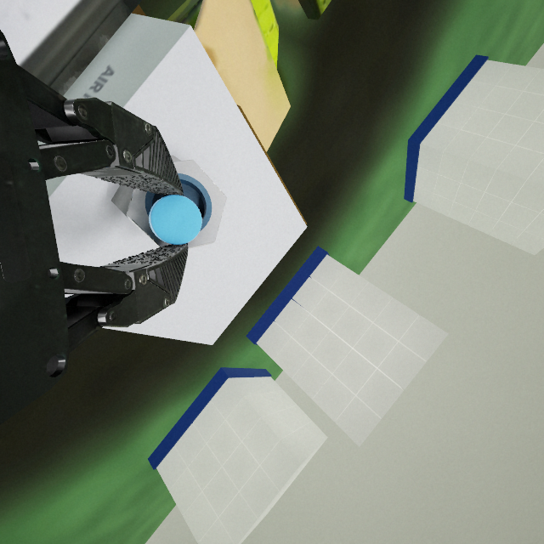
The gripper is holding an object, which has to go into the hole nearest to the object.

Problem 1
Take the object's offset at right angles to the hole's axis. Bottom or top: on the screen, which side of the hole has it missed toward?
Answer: bottom

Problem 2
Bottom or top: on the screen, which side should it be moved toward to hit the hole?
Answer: top

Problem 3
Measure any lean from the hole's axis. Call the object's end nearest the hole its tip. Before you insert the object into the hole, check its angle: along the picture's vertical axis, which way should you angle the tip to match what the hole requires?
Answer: Down

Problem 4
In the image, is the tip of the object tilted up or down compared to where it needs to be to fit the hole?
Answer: up

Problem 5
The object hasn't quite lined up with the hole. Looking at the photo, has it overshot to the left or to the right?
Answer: It has overshot to the left.
